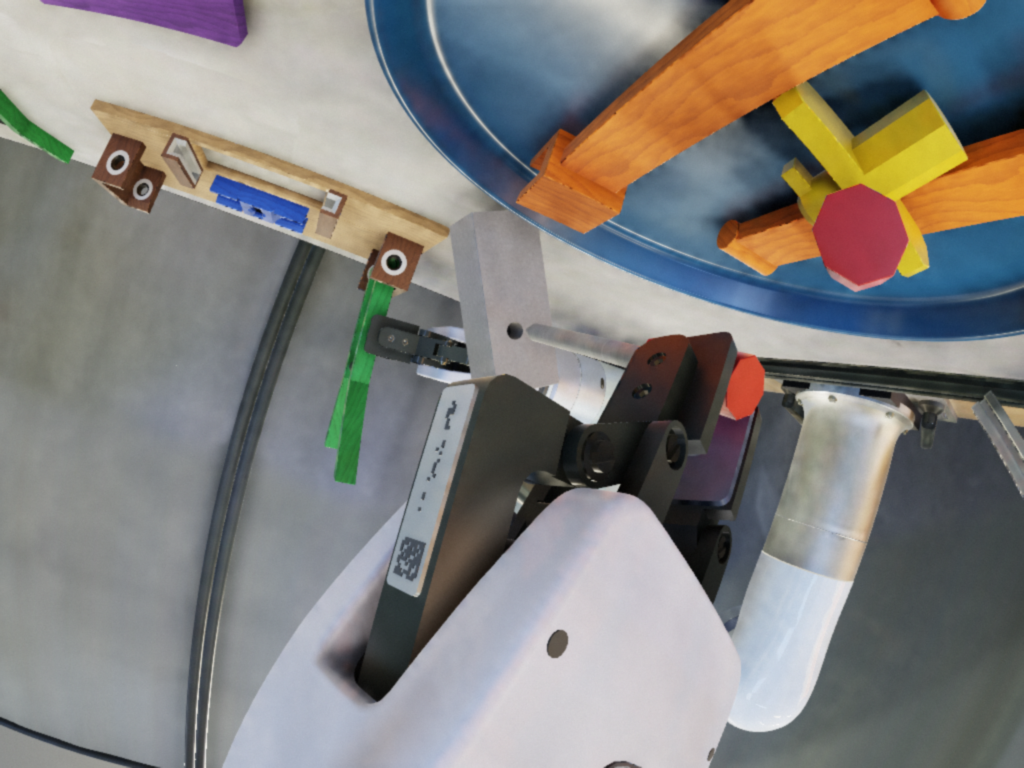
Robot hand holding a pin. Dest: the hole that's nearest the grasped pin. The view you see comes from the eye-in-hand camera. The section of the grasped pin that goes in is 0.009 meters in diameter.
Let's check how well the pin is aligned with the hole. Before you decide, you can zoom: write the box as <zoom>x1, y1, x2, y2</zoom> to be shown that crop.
<zoom>480, 270, 580, 370</zoom>
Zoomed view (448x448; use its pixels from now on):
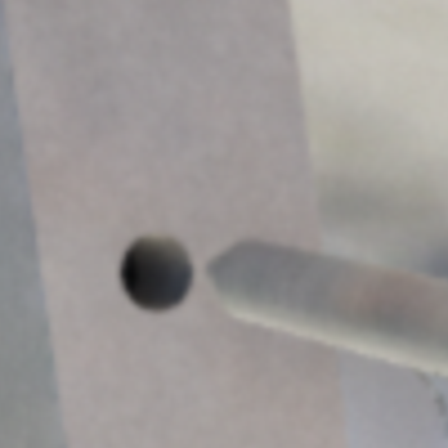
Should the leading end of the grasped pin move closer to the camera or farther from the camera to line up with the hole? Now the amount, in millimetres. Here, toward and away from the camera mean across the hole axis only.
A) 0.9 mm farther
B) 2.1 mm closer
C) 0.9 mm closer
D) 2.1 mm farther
D
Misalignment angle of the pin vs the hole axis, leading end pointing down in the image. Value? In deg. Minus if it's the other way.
-7
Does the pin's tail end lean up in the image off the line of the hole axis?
no
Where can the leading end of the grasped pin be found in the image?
(218, 271)
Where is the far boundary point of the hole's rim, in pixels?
(192, 271)
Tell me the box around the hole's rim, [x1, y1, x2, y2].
[121, 232, 192, 312]
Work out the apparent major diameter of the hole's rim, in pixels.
79 px
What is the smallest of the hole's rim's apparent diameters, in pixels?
71 px
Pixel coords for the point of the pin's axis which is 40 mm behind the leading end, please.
(404, 317)
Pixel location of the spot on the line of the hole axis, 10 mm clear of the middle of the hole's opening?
(194, 271)
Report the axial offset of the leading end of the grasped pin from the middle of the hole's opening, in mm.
20.3 mm
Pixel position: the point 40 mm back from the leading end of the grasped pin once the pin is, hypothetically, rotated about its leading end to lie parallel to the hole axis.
(407, 267)
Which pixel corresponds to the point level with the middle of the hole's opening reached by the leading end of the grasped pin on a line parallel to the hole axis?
(141, 272)
